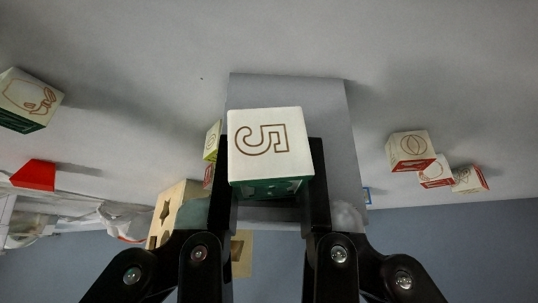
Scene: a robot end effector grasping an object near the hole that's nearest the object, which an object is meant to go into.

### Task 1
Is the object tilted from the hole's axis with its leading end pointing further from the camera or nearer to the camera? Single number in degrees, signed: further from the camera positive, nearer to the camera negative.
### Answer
0.5
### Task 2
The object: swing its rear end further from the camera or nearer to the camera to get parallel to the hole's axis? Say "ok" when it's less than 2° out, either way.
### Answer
ok
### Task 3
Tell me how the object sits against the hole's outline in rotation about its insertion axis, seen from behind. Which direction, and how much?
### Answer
Counterclockwise, 6.6 degrees
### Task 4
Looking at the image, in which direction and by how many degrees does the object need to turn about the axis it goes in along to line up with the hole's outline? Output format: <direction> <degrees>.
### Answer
clockwise 6.6
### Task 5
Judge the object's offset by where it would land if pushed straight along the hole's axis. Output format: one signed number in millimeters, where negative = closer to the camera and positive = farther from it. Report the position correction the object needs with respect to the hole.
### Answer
1
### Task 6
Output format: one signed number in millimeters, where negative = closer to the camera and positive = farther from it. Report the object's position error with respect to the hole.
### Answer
-1
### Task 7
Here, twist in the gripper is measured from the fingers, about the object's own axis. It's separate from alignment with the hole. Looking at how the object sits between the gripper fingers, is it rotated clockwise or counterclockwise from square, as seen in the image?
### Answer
Counterclockwise
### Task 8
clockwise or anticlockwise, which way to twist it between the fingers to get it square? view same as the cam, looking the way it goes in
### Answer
clockwise
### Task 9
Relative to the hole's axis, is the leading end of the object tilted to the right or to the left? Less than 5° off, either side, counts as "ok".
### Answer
ok
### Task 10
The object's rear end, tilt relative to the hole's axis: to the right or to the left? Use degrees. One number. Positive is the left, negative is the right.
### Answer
0.8
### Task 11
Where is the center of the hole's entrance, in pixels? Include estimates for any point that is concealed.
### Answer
(269, 171)
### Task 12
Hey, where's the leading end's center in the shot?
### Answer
(266, 169)
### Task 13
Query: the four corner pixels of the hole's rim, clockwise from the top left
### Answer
(242, 144), (297, 146), (300, 202), (237, 200)
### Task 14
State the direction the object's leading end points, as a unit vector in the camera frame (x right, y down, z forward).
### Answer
[-0.03, 0.44, 0.90]
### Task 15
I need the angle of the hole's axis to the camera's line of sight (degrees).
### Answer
21.1°
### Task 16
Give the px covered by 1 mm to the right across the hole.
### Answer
1.9
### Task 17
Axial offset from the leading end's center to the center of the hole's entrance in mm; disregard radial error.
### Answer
5 mm
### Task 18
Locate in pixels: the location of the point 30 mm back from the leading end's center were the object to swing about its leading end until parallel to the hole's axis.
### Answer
(269, 139)
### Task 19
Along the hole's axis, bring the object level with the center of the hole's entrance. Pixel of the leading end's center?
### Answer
(265, 173)
